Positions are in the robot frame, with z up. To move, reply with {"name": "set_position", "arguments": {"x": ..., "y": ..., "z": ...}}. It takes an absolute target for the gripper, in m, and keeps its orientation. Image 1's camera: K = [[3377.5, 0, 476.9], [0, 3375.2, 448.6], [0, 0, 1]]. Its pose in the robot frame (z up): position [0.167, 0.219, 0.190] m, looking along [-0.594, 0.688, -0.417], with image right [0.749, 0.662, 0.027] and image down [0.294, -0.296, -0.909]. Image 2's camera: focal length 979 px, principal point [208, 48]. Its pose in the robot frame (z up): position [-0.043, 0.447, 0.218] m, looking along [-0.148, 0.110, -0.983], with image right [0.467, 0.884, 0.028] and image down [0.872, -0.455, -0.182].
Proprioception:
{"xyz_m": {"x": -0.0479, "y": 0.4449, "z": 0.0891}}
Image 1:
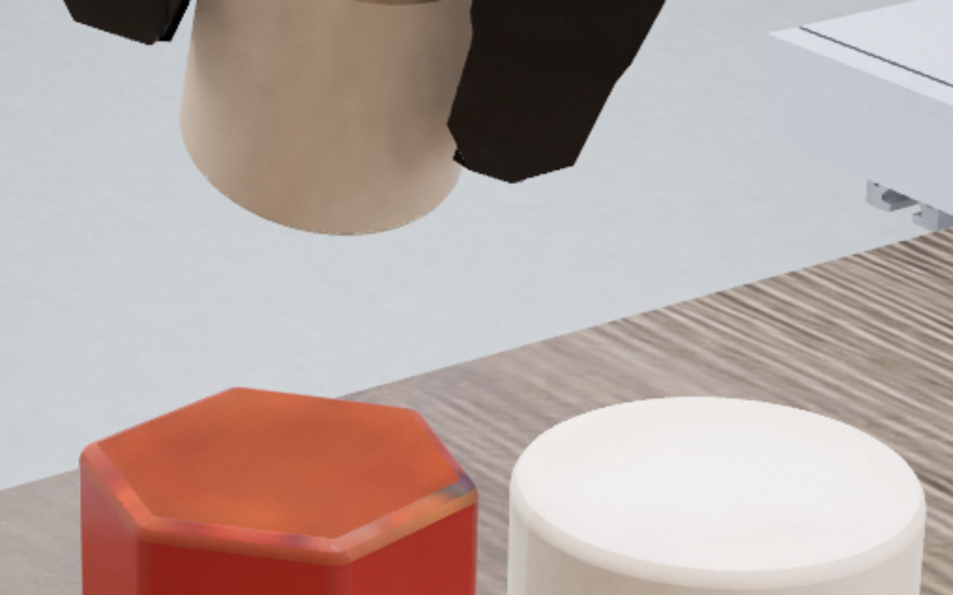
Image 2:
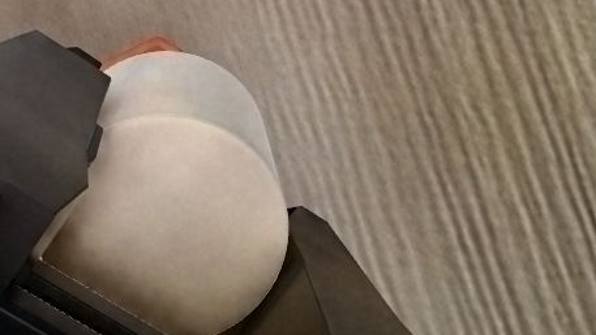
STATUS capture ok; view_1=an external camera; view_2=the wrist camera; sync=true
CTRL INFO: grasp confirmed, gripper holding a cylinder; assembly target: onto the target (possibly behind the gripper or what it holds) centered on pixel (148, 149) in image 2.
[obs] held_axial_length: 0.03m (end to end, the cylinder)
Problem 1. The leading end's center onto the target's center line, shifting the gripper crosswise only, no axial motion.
{"name": "set_position", "arguments": {"x": -0.0520, "y": 0.4428, "z": 0.0891}}
